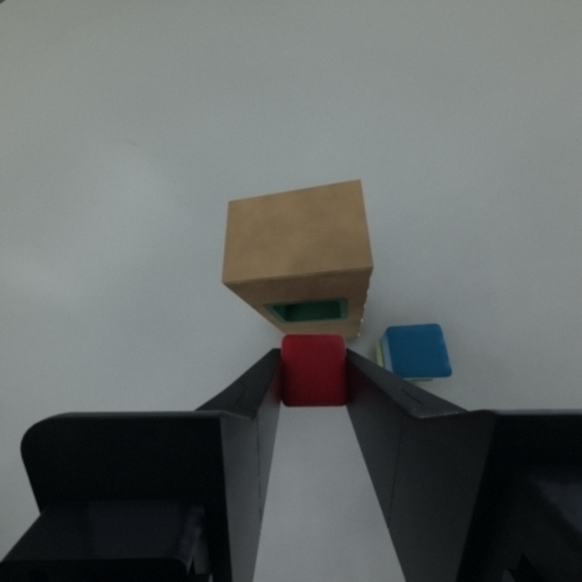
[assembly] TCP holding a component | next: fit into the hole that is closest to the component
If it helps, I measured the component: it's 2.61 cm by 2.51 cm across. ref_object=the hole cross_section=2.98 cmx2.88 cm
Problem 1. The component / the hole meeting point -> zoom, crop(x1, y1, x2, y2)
crop(210, 230, 410, 430)
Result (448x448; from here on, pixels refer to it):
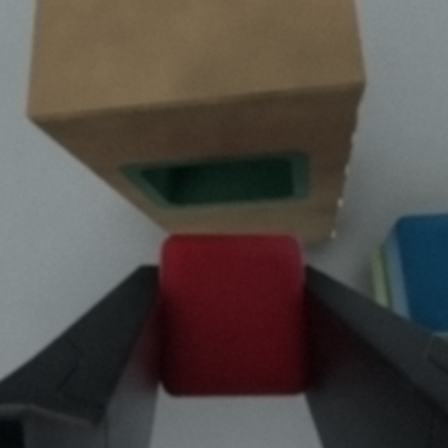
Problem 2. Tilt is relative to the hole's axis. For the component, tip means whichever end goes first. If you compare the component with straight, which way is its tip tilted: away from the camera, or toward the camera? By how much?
Toward the camera, 5 degrees
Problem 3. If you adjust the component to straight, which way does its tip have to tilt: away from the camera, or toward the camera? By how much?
Away from the camera, 5 degrees
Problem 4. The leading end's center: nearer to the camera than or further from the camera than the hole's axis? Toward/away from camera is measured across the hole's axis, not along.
Nearer
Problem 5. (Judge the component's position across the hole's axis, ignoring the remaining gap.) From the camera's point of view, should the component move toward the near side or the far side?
Toward the far side.
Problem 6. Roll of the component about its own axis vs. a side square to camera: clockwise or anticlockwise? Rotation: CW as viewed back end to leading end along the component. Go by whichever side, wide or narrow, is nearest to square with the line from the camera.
Clockwise
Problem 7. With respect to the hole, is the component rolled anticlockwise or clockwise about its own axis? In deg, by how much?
Clockwise, 16°
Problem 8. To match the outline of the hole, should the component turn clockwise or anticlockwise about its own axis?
Anticlockwise
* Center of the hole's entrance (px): (222, 184)
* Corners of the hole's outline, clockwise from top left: (135, 169), (290, 156), (294, 197), (170, 206)
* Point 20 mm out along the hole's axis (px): (226, 284)
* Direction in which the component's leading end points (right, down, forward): [0.00, -0.96, 0.27]
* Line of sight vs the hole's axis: 74°
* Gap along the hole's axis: 0.0119 m
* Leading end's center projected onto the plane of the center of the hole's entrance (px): (221, 180)
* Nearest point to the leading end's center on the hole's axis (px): (224, 242)
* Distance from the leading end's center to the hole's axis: 0.0032 m
